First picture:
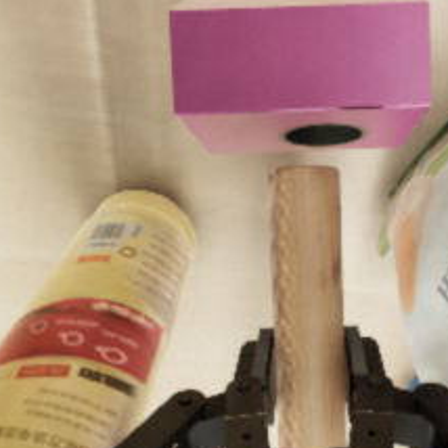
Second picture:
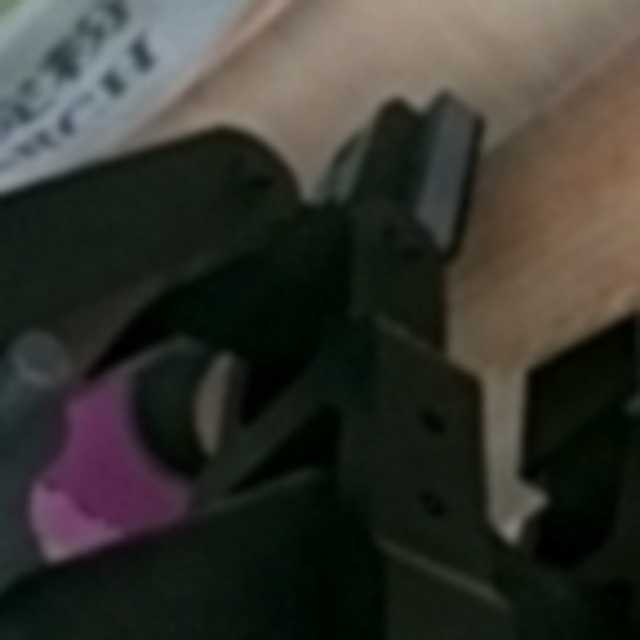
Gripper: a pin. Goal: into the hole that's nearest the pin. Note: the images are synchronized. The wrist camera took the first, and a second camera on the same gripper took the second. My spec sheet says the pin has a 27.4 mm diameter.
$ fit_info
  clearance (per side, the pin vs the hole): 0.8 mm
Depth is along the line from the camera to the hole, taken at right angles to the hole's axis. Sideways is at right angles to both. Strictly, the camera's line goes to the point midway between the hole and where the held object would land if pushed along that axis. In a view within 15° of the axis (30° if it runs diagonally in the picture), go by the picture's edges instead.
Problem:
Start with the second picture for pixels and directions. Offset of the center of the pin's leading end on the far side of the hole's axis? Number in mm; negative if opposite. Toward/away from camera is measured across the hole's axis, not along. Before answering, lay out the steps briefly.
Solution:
The second picture: leading end at (262, 421), hole at (205, 409)
The first picture: leading end at (303, 169), hole at (323, 136)
Let g be the gap along the axis, d the offset away from the second picture's camera, and s the offset downward in the second picture
s ≈ 7.4 mm
In the second picture it looks 7.7 mm out along the axis: 0.43 g + 0.9 d - 0.03 s = 7.7
In the first picture it looks 11.7 mm out along the axis: 0.97 g + 0.22 d - 0.13 s = 11.7
Solving: g = 12.4 mm, d = 2.9 mm
=> +2.9

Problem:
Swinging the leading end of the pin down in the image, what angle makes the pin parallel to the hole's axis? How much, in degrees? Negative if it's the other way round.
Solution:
-2

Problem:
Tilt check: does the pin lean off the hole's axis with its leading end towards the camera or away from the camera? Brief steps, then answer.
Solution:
If it were straight, the pin would be seen about 27° from end-on
It's seen about 31° from end-on
Its tail end leans 31 - 27 = 4° away from the camera, so its leading end points towards the camera
=> towards
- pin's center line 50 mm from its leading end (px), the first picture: (307, 302)
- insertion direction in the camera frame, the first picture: [-0.04, -1.00, -0.07]
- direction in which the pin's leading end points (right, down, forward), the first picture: [-0.03, -0.99, -0.14]
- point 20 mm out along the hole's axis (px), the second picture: (246, 384)
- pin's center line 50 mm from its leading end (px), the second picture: (408, 328)
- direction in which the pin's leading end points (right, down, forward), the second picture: [-0.51, 0.44, 0.74]
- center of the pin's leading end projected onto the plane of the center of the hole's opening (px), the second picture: (236, 435)
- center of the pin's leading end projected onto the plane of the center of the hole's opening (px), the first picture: (302, 136)

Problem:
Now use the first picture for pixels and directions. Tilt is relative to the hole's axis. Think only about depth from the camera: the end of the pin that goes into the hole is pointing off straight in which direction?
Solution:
Toward the camera

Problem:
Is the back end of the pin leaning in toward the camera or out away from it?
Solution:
away
